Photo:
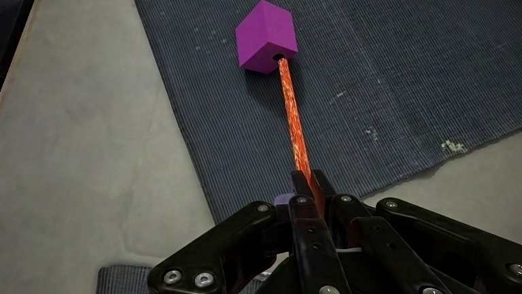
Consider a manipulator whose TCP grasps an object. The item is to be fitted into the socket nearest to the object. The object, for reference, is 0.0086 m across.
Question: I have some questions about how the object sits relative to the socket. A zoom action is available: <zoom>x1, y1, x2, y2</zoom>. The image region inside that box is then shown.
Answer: <zoom>230, 20, 330, 120</zoom>
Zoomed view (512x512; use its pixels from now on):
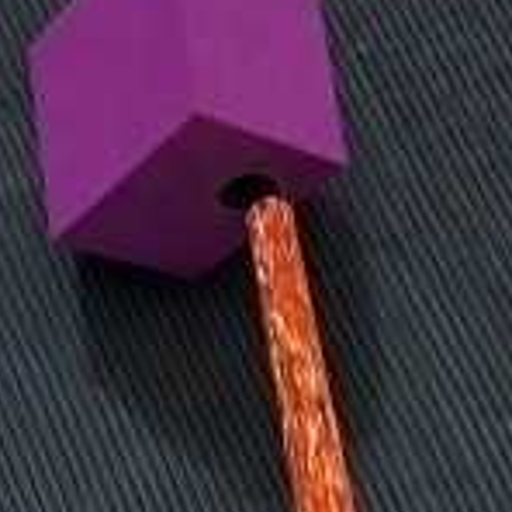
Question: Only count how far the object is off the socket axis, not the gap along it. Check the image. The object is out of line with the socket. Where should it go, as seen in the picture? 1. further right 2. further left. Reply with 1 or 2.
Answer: 2
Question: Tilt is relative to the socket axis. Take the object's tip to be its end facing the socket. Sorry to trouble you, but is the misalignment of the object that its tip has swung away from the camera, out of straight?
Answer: Yes
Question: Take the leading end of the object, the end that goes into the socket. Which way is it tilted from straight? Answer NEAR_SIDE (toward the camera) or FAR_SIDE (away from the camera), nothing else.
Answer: FAR_SIDE
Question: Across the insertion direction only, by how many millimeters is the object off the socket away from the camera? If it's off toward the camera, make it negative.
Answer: -5.5 mm
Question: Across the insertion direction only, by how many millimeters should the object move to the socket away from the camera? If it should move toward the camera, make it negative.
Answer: +5.5 mm
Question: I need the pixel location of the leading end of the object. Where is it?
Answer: x=269, y=216
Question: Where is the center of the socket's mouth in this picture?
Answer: x=248, y=192
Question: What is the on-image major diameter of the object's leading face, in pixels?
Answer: 46 px
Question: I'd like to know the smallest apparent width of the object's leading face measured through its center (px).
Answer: 40 px
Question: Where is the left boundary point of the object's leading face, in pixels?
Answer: x=246, y=221
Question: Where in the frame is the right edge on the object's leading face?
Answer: x=291, y=212
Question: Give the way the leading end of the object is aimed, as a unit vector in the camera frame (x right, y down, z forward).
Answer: [-0.05, -0.75, 0.66]
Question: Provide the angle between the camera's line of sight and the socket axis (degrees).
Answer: 60°
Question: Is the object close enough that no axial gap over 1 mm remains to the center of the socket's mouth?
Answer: No
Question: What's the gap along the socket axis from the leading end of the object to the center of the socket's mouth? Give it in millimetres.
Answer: 8.9 mm
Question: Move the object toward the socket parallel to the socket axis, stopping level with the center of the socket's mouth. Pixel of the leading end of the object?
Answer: x=262, y=174
